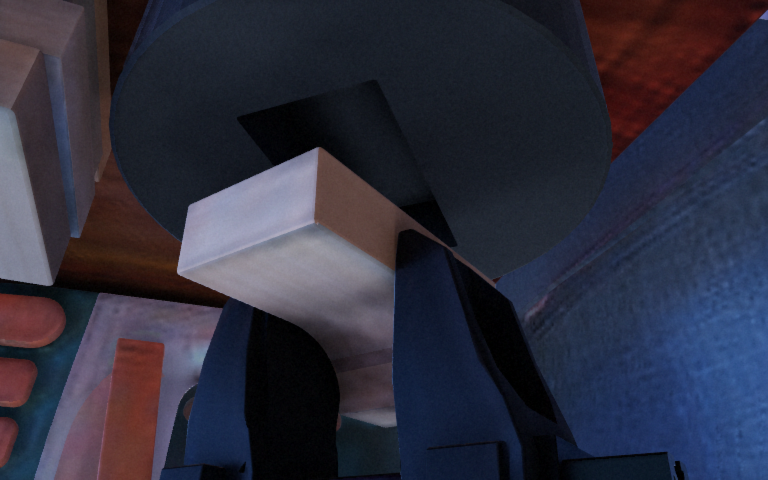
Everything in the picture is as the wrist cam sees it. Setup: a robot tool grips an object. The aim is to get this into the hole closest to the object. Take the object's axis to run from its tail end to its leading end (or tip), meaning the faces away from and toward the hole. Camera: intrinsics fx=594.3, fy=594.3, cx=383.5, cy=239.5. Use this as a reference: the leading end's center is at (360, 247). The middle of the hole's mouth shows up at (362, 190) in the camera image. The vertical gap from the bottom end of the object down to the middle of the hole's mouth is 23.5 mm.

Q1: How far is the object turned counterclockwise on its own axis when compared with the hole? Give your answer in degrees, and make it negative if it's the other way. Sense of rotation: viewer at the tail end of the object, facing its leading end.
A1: +14
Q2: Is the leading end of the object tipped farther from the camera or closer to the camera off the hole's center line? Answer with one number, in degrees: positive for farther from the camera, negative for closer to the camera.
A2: -5
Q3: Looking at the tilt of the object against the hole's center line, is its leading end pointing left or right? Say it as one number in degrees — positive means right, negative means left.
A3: -2
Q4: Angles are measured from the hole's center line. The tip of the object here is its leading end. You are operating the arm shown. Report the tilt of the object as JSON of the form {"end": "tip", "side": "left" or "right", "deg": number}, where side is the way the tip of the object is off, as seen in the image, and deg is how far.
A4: {"end": "tip", "side": "left", "deg": 2}
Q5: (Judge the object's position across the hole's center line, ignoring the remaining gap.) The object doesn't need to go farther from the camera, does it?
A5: Yes, it does.
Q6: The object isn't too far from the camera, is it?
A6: No, it isn't.
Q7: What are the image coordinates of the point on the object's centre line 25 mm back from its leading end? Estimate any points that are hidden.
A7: (357, 373)
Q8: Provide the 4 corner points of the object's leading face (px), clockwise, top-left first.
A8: (187, 203), (320, 143), (495, 281), (384, 309)
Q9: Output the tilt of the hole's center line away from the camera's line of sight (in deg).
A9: 52°
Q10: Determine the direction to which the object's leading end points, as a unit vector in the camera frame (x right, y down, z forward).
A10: [0.00, -0.88, 0.47]
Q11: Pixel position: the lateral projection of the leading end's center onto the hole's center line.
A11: (357, 277)
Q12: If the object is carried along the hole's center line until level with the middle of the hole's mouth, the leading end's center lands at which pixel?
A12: (365, 156)
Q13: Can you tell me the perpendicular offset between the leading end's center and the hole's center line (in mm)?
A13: 12.0 mm
